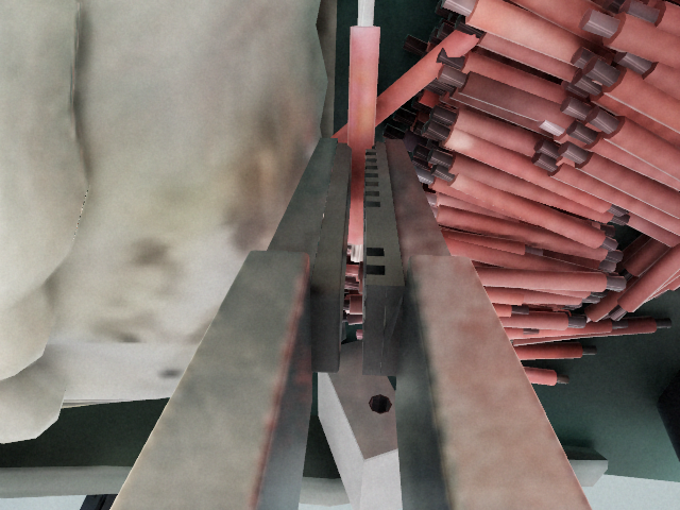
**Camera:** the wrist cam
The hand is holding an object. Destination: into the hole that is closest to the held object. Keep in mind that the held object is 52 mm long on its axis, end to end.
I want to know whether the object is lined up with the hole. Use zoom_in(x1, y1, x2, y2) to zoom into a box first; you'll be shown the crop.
zoom_in(70, 80, 490, 500)
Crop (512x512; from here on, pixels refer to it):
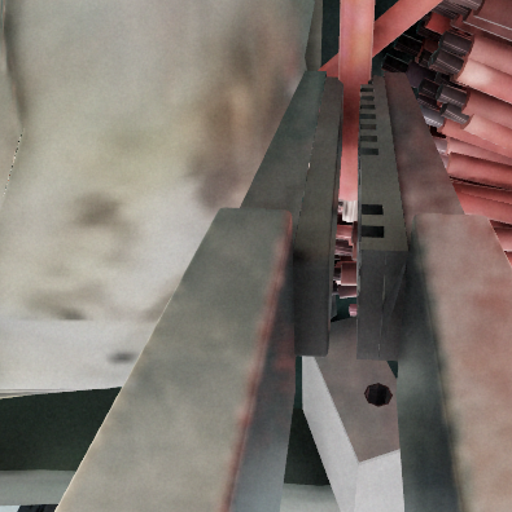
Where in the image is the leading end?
(349, 219)
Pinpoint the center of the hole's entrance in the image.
(378, 394)
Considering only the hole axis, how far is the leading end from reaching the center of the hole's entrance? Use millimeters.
53.5 mm
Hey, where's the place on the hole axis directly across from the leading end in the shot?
(399, 216)
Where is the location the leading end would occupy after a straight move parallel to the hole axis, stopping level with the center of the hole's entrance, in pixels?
(340, 398)
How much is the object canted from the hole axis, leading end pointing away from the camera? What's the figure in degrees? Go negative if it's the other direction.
-7
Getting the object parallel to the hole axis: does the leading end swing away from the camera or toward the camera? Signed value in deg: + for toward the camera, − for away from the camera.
-7
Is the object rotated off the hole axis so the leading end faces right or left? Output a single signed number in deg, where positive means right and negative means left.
1
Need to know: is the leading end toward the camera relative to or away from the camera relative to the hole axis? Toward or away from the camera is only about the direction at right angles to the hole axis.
toward
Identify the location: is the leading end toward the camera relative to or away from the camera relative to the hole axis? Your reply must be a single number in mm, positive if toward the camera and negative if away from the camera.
2.3
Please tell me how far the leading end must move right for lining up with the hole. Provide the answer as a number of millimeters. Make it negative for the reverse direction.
8.9
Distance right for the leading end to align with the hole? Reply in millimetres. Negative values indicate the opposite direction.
8.9
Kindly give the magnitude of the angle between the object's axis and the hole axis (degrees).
7°
